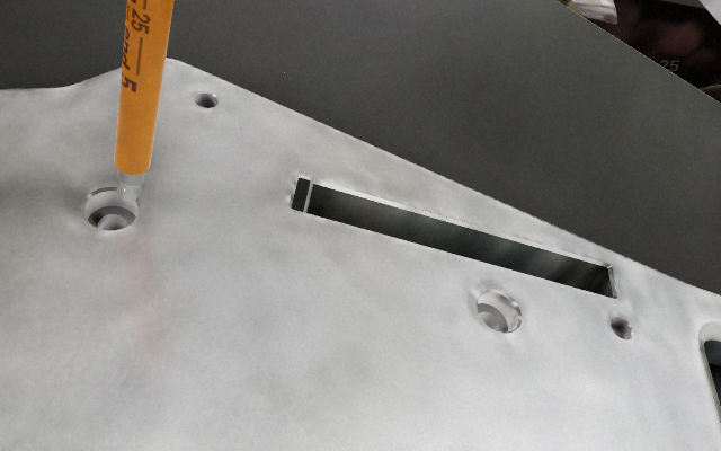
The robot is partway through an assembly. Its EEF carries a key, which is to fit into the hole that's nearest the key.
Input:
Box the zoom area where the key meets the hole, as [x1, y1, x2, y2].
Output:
[30, 90, 200, 260]
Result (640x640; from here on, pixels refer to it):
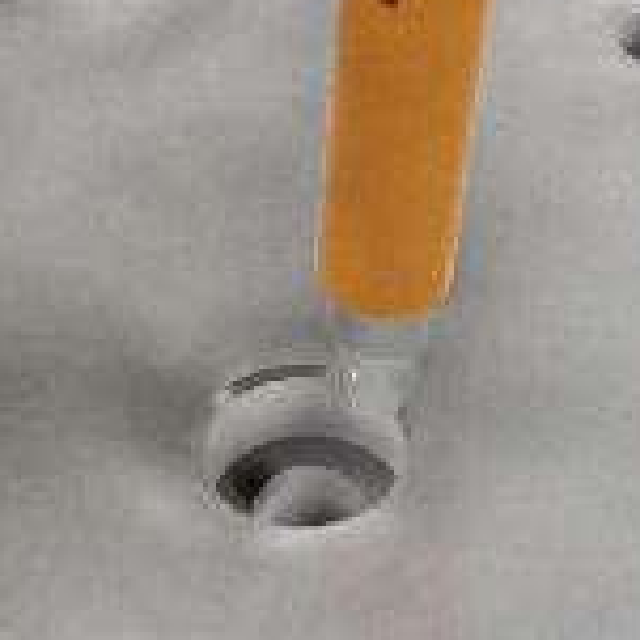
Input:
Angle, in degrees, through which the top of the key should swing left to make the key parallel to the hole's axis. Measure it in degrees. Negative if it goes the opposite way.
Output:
5
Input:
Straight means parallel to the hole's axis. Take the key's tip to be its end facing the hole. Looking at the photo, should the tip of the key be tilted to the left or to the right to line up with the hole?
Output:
To the right.
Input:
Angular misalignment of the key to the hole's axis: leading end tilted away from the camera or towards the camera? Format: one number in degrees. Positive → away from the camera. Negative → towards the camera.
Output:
-2
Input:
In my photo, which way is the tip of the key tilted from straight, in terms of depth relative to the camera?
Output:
Toward the camera
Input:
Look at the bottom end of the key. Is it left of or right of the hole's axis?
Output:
right
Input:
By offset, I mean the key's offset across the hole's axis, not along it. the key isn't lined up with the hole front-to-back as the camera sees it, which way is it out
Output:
back, away from the camera
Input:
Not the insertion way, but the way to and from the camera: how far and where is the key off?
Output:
2 mm too far from the camera
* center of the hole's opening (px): [305, 444]
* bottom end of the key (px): [368, 398]
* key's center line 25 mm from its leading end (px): [402, 102]
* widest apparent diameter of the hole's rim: 205 px
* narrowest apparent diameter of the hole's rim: 149 px
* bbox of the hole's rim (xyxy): [201, 371, 406, 520]
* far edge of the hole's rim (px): [303, 370]
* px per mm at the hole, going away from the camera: 12.6
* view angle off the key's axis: 42°
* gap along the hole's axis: 1 mm
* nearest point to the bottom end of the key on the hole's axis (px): [304, 430]
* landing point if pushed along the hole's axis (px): [369, 412]
